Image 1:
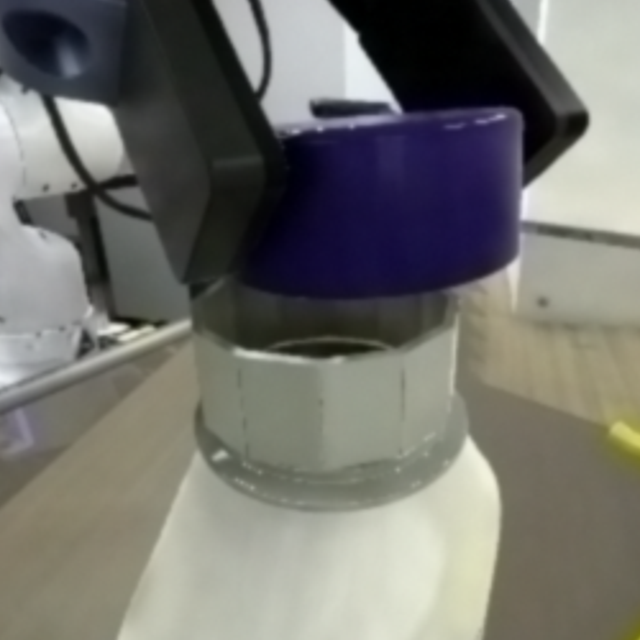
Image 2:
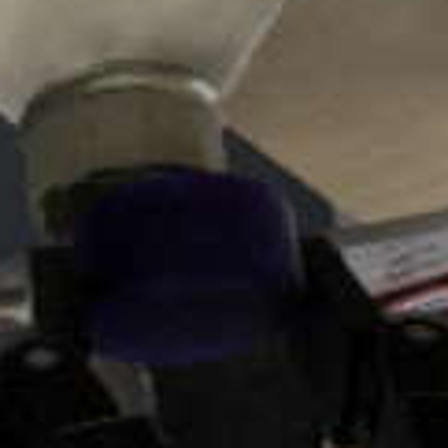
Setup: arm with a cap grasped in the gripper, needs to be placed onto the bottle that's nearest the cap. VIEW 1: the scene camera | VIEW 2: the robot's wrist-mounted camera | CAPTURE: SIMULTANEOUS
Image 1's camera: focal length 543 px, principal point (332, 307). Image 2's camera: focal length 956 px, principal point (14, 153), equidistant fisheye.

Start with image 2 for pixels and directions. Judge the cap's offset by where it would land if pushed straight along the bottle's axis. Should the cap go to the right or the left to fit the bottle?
It should go to the left.
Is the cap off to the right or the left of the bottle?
It's off to the right.
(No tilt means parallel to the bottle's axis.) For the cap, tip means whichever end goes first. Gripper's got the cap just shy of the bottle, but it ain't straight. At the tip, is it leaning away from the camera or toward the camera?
Away
